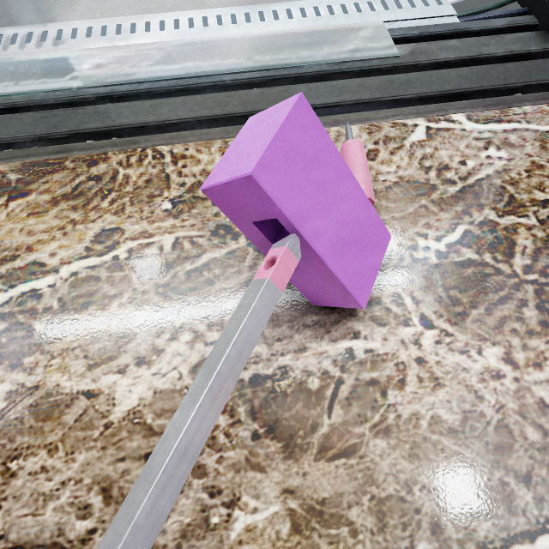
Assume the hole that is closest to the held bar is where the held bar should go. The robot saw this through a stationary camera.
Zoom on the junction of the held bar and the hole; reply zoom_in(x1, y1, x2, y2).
zoom_in(200, 160, 380, 340)
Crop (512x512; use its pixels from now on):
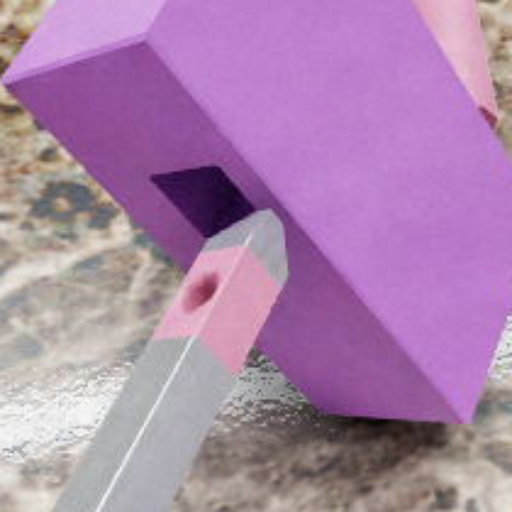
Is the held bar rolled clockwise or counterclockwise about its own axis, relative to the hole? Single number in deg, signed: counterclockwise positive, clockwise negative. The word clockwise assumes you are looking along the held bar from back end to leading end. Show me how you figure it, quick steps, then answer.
Across its leading end, its midline runs from [259, 206] to [278, 229]
Matched to the hole, that would run from [260, 205] to [278, 229]
So it's rolled about 2° counterclockwise
Final answer: +2
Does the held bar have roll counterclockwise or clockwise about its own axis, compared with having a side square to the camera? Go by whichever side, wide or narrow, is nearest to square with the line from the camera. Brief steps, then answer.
Across its leading end, its midline runs from [259, 206] to [278, 229]
Square to the camera, that would run from [254, 209] to [284, 226]
So it's rolled about 35° clockwise
Final answer: Clockwise
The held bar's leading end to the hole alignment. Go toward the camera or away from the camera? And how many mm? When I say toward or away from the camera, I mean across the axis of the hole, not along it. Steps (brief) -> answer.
Leading end at [269, 217], hole at [211, 204]
Gap along the axis ≈ 2.2 mm
Pushed straight in, it lands at [277, 202]
Its miss has a component of 32.6 px toward the camera
Scale that way ≈ 4.59 px/mm
Offset = 32.6 / 4.59 = 7.1 mm
Final answer: 7.1 mm away
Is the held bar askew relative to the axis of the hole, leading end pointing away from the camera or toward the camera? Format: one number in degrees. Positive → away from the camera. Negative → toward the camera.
+5
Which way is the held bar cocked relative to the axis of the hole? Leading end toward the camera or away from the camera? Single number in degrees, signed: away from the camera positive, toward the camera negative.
+5
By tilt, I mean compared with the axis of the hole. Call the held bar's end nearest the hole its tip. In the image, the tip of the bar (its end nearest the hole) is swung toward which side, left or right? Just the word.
right
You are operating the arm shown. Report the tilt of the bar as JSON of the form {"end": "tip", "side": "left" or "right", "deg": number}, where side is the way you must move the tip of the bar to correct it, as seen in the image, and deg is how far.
{"end": "tip", "side": "left", "deg": 2}
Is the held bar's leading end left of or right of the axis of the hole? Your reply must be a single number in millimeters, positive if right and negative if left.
+6.6
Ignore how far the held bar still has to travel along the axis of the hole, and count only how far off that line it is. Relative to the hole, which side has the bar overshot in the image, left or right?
Right
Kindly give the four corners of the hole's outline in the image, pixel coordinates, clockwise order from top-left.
[147, 176], [217, 164], [275, 232], [205, 239]
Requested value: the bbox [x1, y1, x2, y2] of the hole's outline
[147, 164, 275, 239]
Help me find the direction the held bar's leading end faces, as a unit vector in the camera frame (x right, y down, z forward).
[0.42, -0.76, 0.50]
